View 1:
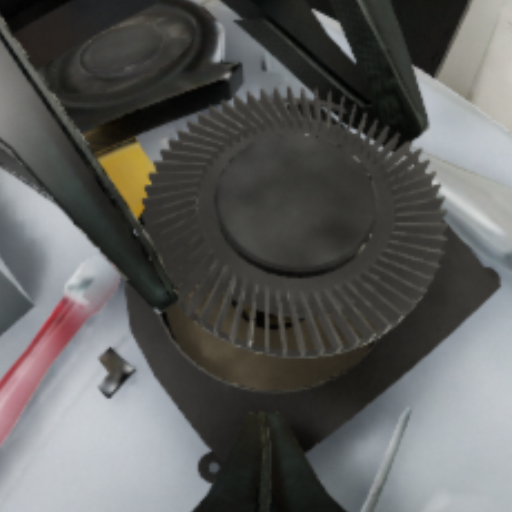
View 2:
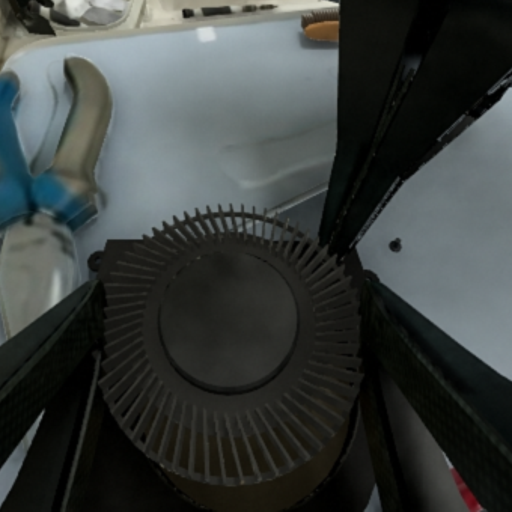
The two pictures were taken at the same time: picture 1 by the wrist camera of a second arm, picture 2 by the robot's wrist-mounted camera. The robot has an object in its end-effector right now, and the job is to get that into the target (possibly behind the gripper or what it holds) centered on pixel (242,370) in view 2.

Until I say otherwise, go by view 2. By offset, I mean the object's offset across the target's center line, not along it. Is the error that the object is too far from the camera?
Yes

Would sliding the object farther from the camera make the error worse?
Yes

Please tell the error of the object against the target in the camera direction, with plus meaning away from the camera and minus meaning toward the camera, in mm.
+2.8 mm

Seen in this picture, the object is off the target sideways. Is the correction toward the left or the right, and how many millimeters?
Toward the right, 2.5 mm

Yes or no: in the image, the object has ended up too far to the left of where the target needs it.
Yes

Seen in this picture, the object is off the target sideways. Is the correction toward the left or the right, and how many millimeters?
Toward the right, 2.5 mm
